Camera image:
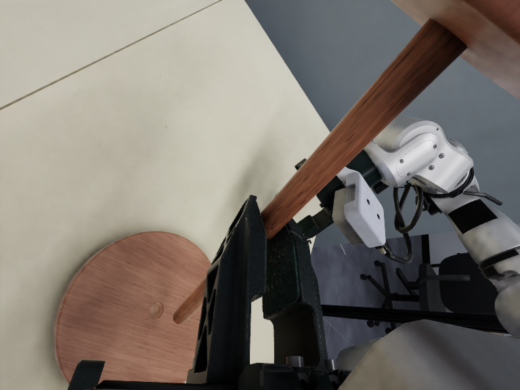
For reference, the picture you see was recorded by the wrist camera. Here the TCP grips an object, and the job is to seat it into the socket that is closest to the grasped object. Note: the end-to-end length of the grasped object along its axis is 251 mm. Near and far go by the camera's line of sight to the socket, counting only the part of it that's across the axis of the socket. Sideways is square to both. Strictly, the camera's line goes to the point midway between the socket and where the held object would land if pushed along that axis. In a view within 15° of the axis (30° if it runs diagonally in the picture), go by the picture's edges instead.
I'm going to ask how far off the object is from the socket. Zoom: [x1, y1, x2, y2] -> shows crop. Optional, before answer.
[130, 270, 230, 370]
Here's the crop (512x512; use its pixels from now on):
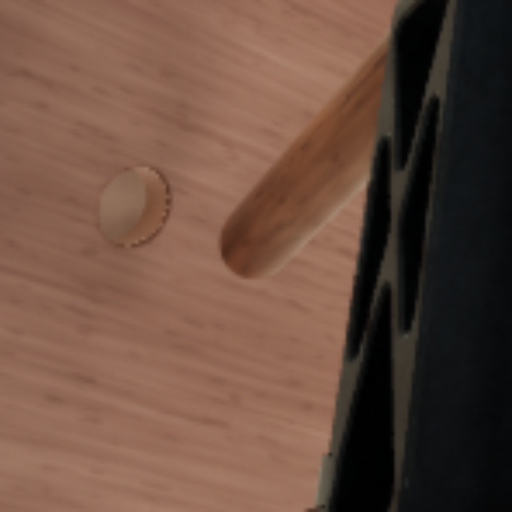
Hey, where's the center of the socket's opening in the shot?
(135, 206)
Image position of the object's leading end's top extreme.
(263, 202)
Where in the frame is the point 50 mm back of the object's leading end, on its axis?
(357, 133)
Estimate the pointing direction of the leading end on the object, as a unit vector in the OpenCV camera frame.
[-0.48, 0.60, 0.64]
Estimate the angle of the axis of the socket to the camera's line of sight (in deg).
24.7°
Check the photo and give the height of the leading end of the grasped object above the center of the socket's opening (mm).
33.1 mm
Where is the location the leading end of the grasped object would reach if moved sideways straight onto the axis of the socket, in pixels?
(223, 220)
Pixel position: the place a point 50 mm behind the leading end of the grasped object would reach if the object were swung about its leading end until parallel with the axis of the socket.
(432, 272)
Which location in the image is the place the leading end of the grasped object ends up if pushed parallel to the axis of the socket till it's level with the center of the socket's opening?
(165, 225)
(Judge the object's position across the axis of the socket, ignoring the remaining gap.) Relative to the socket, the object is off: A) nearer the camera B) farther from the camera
B
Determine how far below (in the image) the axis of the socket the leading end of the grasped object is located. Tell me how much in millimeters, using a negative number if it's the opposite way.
+2.1
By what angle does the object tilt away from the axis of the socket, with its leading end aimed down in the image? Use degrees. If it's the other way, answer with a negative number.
+17.9
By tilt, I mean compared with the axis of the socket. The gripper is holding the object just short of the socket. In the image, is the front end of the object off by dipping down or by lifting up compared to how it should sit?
down
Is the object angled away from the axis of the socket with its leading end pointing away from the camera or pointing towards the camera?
Away
